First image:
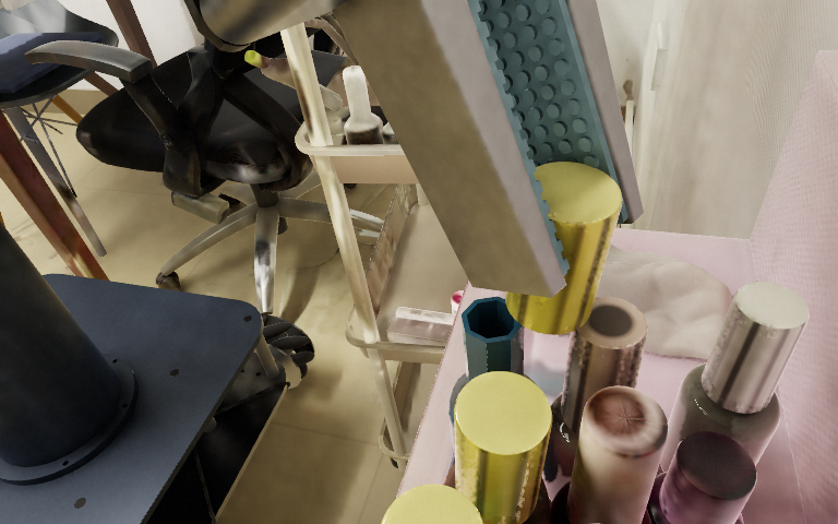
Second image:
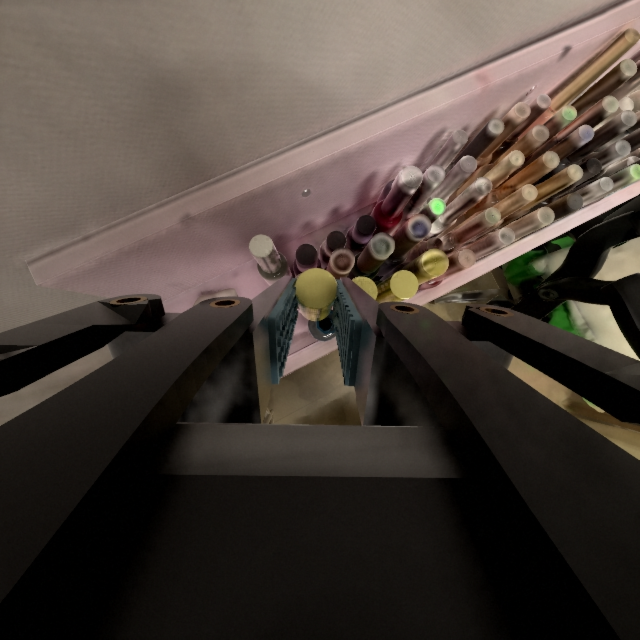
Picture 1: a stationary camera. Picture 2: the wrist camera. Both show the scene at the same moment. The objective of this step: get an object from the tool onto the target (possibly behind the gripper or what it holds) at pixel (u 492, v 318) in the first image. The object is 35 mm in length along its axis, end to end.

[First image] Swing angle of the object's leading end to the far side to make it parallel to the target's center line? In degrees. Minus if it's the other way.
-3

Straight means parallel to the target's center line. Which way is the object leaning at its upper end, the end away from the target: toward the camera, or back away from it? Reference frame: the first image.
Toward the camera

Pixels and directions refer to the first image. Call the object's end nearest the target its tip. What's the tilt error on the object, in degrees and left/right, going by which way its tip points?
5° left
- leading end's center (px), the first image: (547, 301)
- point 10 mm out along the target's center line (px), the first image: (491, 291)
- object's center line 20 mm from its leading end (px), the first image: (559, 243)
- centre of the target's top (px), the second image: (328, 322)
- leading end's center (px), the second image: (315, 305)
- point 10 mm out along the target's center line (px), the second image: (329, 321)
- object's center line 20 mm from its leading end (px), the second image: (315, 296)
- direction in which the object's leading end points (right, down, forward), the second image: [-0.04, 0.16, 0.99]
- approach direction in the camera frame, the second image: [-0.04, 0.06, 1.00]
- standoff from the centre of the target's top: 5.8 mm
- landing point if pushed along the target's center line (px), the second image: (315, 306)
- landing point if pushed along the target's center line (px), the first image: (546, 317)
